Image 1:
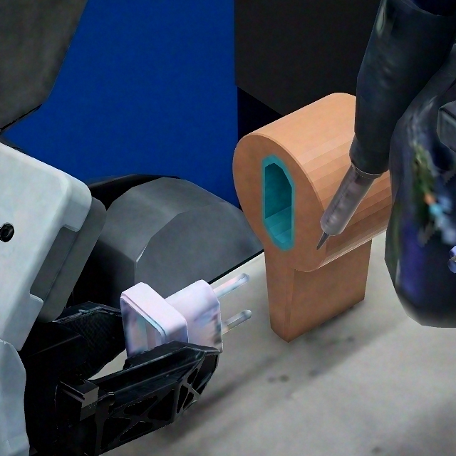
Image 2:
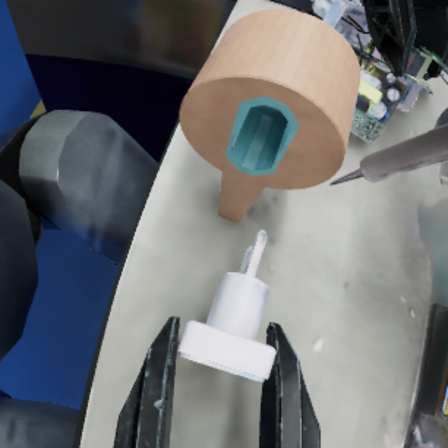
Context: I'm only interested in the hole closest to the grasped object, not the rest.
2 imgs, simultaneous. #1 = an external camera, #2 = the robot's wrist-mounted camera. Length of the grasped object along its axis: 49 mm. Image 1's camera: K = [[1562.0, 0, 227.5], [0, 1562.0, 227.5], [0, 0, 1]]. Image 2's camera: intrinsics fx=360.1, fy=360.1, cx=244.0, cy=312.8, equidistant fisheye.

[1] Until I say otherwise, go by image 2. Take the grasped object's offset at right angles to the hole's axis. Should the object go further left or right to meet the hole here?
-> left

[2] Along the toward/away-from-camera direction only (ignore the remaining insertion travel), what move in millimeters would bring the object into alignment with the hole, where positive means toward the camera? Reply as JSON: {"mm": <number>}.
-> {"mm": 24}

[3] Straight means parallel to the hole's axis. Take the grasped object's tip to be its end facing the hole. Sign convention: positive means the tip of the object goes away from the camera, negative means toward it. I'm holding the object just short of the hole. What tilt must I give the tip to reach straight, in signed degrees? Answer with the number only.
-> 2
